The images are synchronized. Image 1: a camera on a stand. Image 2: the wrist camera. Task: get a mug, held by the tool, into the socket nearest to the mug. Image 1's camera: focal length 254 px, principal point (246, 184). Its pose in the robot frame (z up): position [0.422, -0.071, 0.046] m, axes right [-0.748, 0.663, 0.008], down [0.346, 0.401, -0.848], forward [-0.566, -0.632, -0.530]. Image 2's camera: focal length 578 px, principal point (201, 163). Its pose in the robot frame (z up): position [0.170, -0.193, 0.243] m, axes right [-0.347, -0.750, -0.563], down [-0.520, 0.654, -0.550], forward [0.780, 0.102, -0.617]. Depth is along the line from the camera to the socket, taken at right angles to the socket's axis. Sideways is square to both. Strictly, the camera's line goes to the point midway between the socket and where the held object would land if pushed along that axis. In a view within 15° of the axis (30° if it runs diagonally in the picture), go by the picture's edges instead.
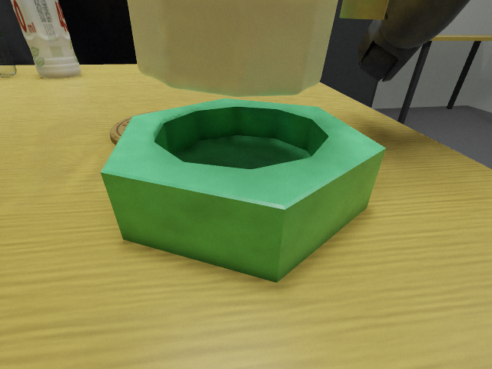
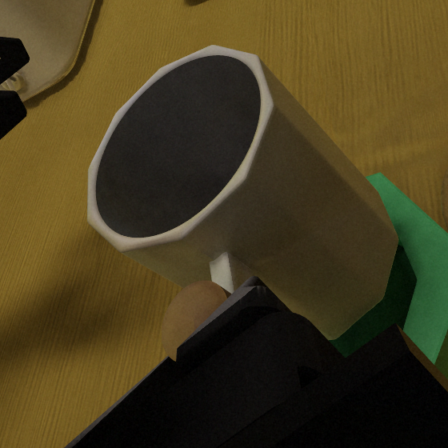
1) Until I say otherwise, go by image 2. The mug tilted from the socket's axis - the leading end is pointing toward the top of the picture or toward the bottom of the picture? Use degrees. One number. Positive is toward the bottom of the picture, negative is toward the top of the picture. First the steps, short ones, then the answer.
Leading end at (312, 256)
50 mm back along its center line: (253, 209)
If it were straight, that would be at (257, 201)
The difference has a component of 8.5 px toward the bottom of the picture
At about 2.45 px/mm, that's 8.5 / 2.45 = 3.5 mm
Its rear end leans asin(3.5 / 50) = 4° that way, so its leading end points toward the top of the picture
=> -4
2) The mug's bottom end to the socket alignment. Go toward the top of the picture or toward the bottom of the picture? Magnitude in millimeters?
6.7 mm down
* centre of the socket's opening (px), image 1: (241, 129)
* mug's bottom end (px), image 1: (231, 76)
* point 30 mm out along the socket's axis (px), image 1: (241, 66)
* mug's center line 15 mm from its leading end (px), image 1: (232, 41)
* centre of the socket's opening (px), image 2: (325, 289)
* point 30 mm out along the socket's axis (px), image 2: (297, 262)
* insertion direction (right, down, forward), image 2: [0.56, 0.55, 0.62]
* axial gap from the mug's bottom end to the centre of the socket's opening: 25.3 mm
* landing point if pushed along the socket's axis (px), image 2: (335, 279)
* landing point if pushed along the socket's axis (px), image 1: (232, 126)
